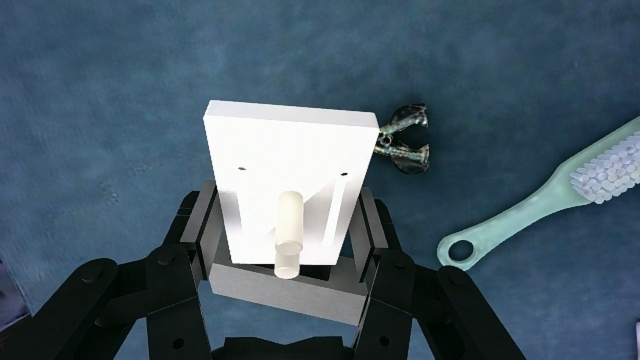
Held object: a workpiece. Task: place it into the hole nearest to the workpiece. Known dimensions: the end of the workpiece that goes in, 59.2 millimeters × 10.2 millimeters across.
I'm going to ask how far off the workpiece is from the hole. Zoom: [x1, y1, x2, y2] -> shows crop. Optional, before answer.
[110, 40, 400, 330]
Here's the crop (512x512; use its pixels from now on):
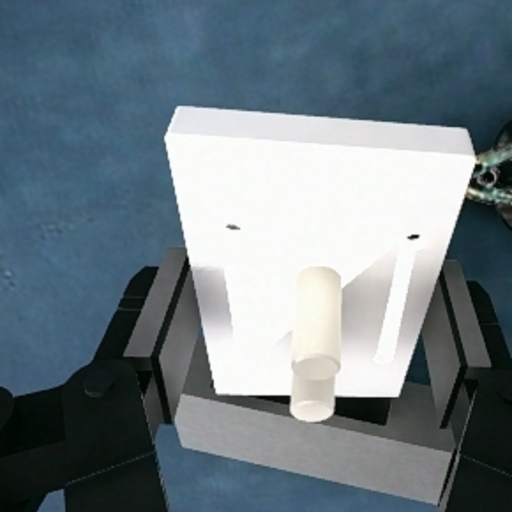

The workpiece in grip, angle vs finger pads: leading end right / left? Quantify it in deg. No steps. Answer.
0°

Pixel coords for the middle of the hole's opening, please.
(302, 391)

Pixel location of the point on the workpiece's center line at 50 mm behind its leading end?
(316, 287)

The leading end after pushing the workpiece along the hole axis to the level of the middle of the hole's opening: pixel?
(309, 391)

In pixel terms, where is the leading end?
(309, 382)

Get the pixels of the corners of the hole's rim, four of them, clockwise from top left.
(222, 359), (393, 395), (387, 426), (208, 387)

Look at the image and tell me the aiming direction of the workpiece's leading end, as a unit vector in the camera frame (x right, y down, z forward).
[-0.12, 0.69, 0.72]

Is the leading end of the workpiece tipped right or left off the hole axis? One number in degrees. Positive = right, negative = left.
-1

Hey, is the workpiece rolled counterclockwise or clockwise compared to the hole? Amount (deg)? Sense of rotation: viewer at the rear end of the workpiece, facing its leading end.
counterclockwise, 13°

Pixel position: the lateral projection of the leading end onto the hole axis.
(302, 382)

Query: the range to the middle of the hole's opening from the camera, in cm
18.3 cm

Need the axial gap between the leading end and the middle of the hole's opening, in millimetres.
5.6 mm

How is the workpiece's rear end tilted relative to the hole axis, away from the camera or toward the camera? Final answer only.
toward

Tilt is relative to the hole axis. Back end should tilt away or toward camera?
away

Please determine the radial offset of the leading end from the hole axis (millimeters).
2.4 mm
